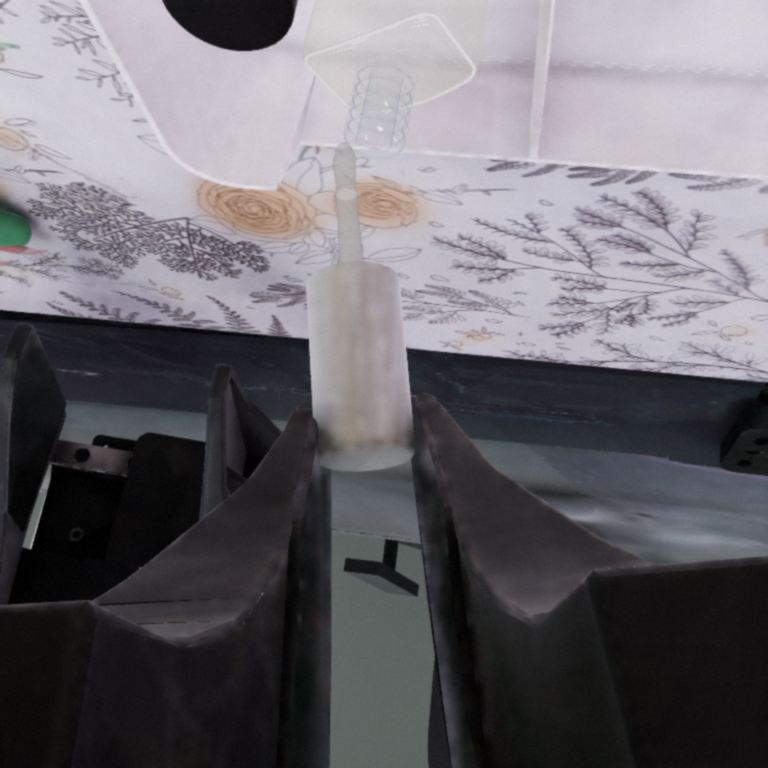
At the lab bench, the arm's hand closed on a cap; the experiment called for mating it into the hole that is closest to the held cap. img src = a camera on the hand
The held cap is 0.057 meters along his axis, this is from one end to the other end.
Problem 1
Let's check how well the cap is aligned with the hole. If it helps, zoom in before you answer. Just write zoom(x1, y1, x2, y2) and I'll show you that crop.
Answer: zoom(220, 50, 460, 290)
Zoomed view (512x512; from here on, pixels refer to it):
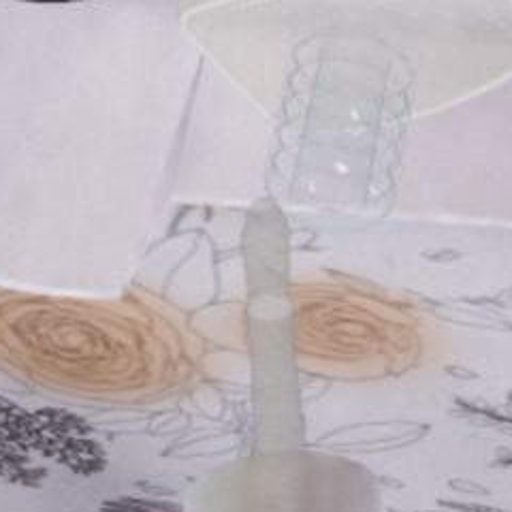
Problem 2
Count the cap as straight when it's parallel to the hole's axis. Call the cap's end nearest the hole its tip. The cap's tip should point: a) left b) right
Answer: b
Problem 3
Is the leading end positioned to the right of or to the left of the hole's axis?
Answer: Left
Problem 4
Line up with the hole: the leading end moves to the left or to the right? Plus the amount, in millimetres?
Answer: Right, 5 mm
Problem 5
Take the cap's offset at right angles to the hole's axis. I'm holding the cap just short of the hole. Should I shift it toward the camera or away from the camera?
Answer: I should shift it away from the camera.
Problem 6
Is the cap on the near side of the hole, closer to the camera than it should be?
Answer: Yes
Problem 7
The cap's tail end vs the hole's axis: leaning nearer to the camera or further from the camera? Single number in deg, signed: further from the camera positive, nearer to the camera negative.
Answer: -3
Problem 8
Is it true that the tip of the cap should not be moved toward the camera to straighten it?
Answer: No
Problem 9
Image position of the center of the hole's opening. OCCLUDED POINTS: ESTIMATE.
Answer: (327, 198)
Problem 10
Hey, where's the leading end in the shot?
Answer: (262, 204)
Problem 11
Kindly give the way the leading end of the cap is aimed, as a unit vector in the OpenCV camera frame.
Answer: [-0.08, -0.93, 0.35]
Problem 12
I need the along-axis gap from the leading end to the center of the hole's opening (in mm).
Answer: 4 mm
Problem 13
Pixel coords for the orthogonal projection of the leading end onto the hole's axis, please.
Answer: (319, 241)
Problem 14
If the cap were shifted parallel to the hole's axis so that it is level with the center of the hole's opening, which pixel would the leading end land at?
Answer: (271, 160)
